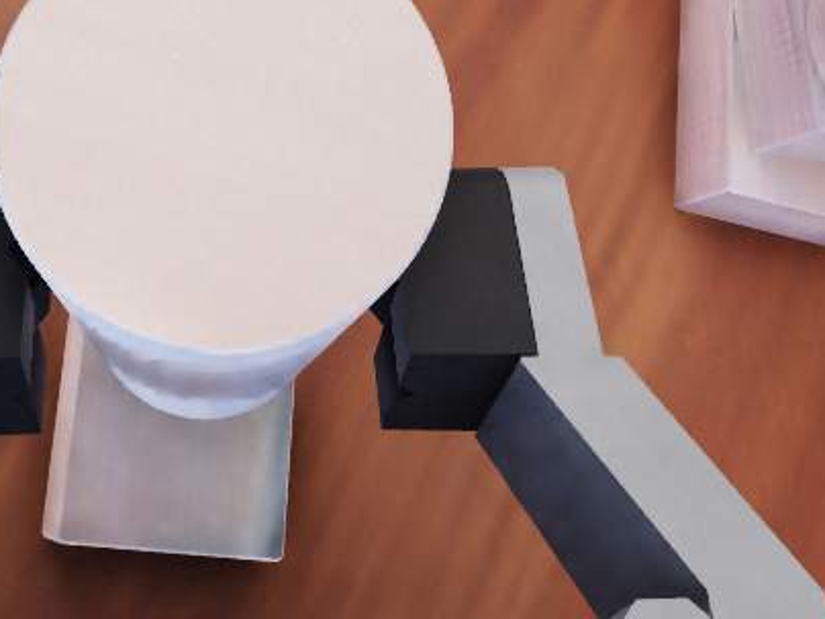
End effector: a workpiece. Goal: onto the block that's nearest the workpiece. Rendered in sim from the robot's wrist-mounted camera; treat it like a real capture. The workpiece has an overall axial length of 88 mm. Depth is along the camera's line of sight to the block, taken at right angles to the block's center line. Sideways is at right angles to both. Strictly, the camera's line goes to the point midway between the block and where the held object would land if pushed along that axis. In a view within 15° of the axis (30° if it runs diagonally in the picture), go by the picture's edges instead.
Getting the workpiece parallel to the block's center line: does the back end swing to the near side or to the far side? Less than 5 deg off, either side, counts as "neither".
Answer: Far side
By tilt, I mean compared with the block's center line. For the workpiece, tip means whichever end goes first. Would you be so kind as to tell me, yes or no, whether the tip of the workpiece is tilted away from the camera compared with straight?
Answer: Yes
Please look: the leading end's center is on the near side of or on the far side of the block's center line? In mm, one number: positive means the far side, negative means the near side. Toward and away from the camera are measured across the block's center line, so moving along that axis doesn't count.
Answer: 0.6
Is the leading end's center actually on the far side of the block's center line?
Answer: Yes
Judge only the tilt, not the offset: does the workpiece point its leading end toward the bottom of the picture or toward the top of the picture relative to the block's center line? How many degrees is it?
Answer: Down, 6 deg
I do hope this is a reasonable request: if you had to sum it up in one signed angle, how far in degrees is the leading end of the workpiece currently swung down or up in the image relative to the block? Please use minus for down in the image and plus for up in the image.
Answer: -6°
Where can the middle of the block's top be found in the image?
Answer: (195, 306)
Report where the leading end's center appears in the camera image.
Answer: (205, 299)
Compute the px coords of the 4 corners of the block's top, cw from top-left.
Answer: (113, 71), (314, 104), (285, 563), (54, 544)
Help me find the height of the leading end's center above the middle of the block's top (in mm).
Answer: 3.7 mm
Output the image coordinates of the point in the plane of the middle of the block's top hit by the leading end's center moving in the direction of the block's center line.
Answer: (198, 302)
